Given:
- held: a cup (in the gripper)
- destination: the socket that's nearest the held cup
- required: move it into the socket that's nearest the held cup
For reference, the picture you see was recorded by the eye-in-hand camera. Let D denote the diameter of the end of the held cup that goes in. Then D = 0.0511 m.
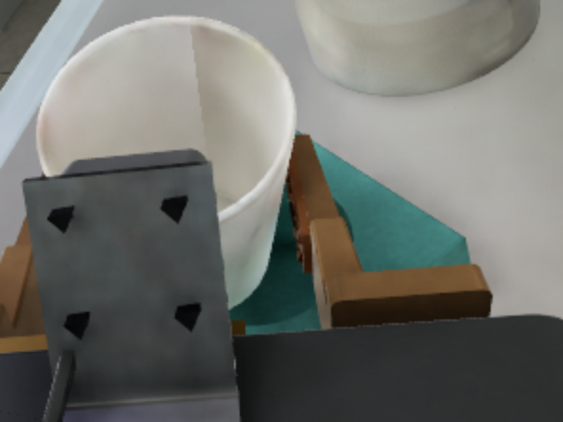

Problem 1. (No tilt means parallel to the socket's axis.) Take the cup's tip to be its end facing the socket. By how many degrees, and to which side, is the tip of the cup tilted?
7° to the left
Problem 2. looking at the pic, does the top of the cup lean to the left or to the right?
right
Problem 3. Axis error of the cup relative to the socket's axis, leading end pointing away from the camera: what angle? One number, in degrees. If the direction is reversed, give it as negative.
20
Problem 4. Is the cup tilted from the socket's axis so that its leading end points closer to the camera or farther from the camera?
Farther
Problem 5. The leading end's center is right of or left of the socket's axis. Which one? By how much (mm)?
18.3 mm left
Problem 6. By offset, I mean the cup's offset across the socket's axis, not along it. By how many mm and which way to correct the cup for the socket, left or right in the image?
18.3 mm right
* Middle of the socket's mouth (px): (264, 248)
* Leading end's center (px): (199, 248)
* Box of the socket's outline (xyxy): [181, 181, 352, 326]
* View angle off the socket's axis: 42 deg
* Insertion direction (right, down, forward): [0.36, 0.74, 0.57]
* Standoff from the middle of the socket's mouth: 9.5 mm
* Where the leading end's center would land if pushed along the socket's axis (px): (209, 267)
